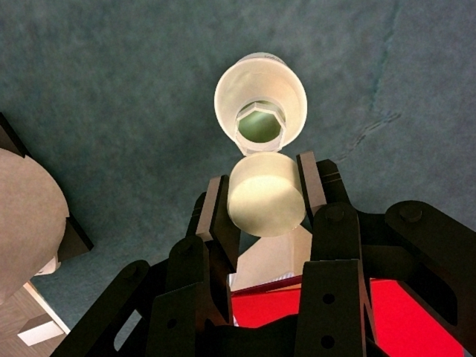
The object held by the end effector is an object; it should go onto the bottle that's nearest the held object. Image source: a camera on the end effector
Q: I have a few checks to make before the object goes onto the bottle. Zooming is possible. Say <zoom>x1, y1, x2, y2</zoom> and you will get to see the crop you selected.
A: <zoom>160, 70, 340, 250</zoom>
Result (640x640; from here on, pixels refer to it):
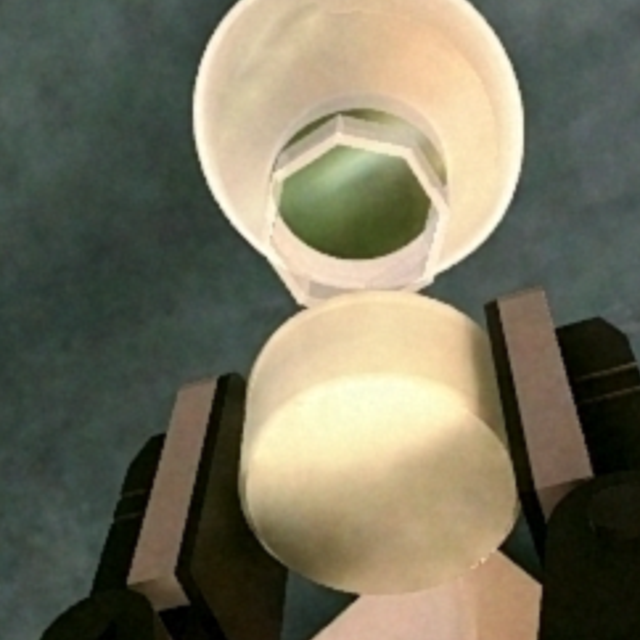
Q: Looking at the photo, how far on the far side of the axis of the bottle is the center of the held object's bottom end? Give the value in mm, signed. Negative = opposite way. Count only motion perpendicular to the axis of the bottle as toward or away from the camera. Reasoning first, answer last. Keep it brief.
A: Leading end at [378, 406], bottle at [353, 229]
Gap along the axis ≈ 26.6 mm
Pushed straight on, it lands at [376, 328]
Its miss has a component of 99.3 px to the far side
Scale that way ≈ 6.93 px/mm
Offset = 99.3 / 6.93 = 14.3 mm
Answer: 14.3
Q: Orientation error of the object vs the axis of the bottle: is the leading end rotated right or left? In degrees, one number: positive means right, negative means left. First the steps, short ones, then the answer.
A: Leading end at [378, 406]
10 mm back along its center line: [379, 457]
If it were straight, that would be at [379, 443]
The difference has a component of 0.1 px right
At about 9.01 px/mm, that's 0.1 / 9.01 = 0.0 mm
Its rear end leans asin(0.0 / 10) = 0° that way
Answer: 0
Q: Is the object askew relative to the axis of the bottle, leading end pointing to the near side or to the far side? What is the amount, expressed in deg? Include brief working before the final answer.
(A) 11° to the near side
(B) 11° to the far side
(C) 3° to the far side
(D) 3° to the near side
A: If it were straight, the object would be seen about 24° from end-on
It's seen about 35° from end-on
Its rear end leans 35 - 24 = 11° to the far side, so its leading end points to the near side
Answer: A
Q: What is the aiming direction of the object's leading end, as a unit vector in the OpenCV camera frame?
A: [0.06, -0.55, 0.83]
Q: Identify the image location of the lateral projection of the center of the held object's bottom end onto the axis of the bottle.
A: [351, 292]
